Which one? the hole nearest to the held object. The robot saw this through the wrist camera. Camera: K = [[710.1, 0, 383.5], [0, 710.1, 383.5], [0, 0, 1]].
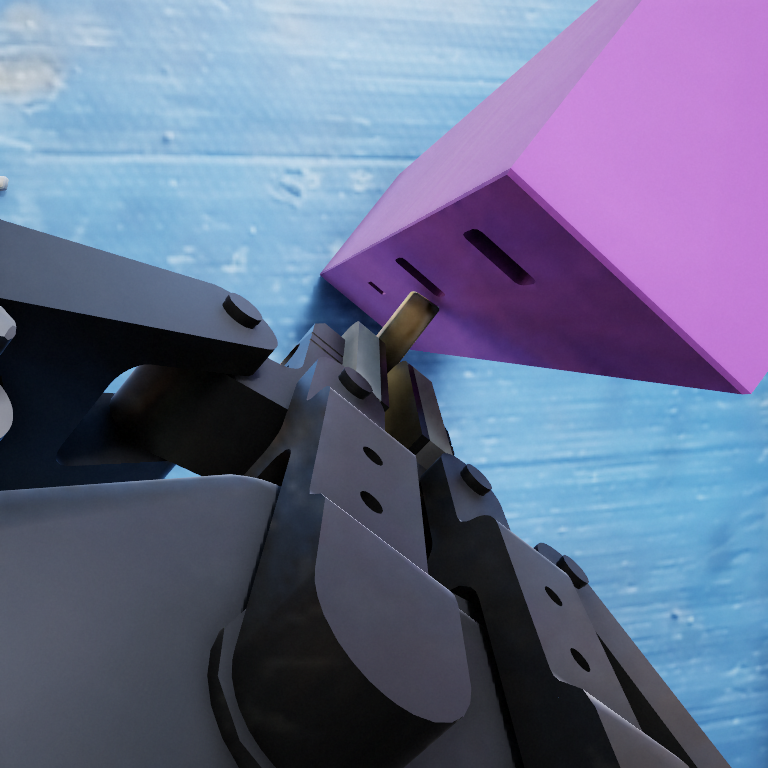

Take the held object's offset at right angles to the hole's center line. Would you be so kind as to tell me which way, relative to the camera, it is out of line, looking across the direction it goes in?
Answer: Away from the camera
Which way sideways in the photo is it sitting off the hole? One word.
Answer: right
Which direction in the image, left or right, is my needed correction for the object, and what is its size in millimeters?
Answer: Left, 4 mm
